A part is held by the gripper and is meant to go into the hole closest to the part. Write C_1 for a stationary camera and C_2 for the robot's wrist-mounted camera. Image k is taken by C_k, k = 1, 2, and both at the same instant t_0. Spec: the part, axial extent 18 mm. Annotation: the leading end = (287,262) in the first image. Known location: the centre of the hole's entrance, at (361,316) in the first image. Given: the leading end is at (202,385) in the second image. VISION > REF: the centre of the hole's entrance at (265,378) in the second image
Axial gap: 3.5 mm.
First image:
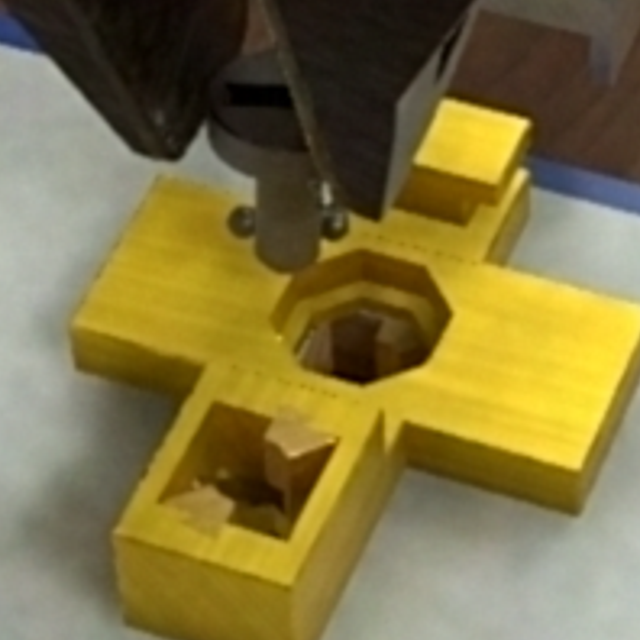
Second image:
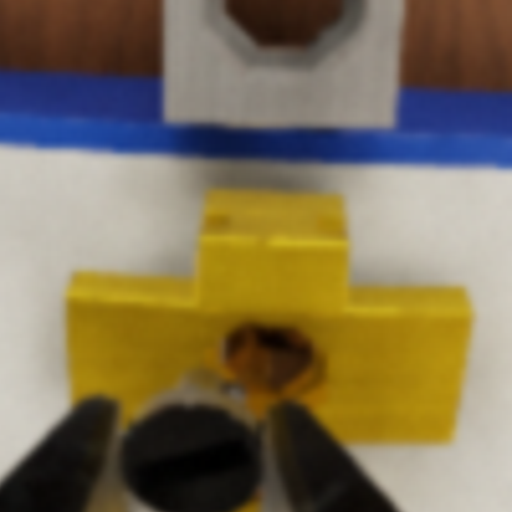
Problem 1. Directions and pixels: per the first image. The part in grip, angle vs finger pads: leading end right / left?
Right

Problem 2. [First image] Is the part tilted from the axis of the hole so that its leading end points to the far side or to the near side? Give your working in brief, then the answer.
If it were straight, the part would be seen about 42° from end-on
It's seen about 50° from end-on
Its rear end leans 50 - 42 = 8° to the far side, so its leading end points to the near side
=> Near side

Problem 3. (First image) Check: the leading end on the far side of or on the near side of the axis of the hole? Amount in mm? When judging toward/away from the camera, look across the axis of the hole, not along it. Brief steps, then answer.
The first image: leading end at (287,262), hole at (361,316)
The second image: leading end at (202,385), hole at (265,378)
Let g be the gap along the axis, d the offset away from the first image's camera, and s the offset to the right in the first image
s ≈ -6.2 mm
In the first image it looks 5.1 mm out along the axis: 0.66 g + 0.75 d + 0.01 s = 5.1
In the second image it looks 1.2 mm out along the axis: 0.57 g - 0.75 d - 0.33 s = 1.2
Solving: g = 3.5 mm, d = 3.8 mm
=> Far side, 3.8 mm
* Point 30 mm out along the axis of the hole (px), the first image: (349,72)
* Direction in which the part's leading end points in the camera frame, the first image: [-0.06, 0.76, 0.65]
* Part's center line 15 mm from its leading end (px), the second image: (194,449)
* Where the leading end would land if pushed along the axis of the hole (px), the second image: (205,369)
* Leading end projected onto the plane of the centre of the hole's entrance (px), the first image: (288,288)
